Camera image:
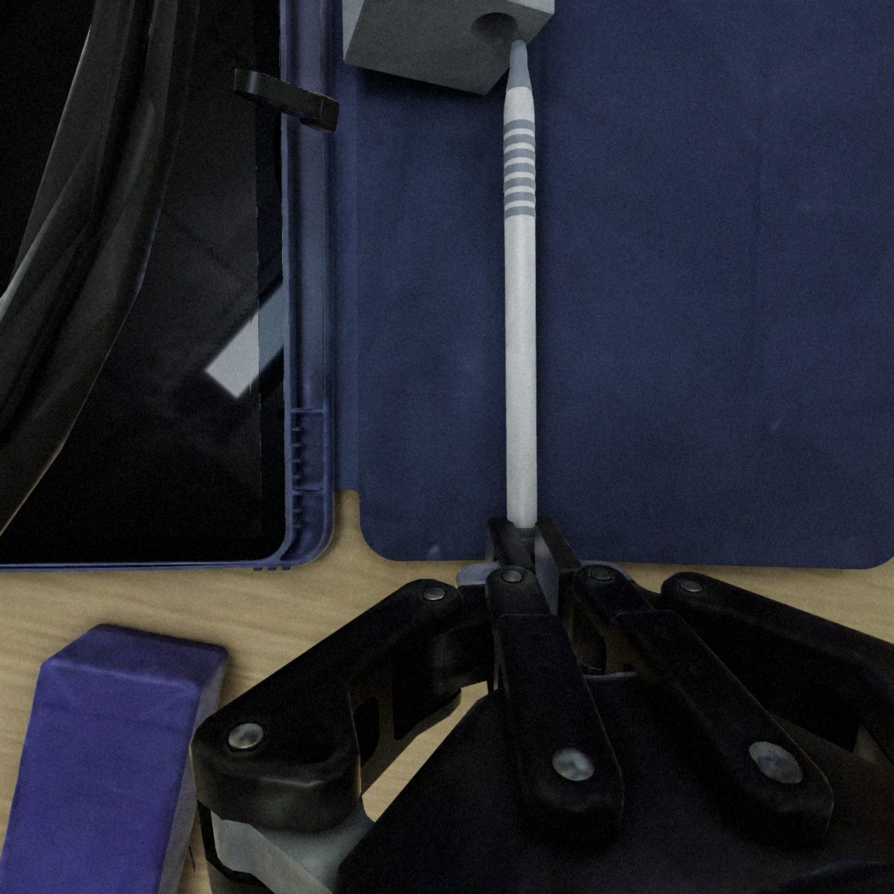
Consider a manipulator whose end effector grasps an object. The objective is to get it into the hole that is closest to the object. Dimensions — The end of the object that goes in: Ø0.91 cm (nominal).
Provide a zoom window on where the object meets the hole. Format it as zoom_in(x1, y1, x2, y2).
zoom_in(430, 0, 600, 170)
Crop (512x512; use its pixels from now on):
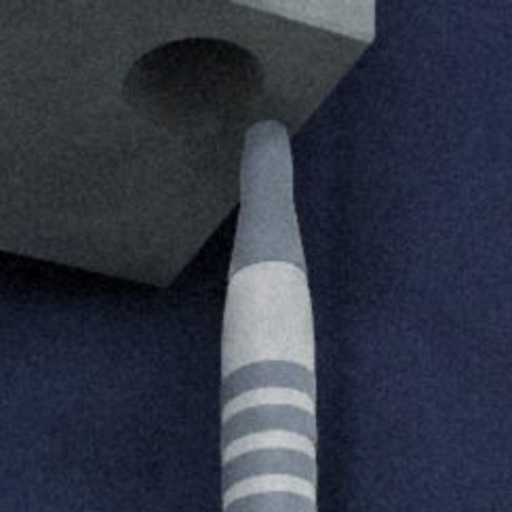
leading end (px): [266, 127]
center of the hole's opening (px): [193, 89]
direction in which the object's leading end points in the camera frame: [-0.02, -1.00, -0.04]
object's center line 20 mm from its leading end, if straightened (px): [265, 346]
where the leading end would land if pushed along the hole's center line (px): [266, 105]
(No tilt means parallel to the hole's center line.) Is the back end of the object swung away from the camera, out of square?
No
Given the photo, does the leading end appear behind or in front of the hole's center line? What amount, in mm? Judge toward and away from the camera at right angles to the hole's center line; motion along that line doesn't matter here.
behind, 3.0 mm
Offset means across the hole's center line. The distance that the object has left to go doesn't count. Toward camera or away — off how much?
3.0 mm away from the camera.
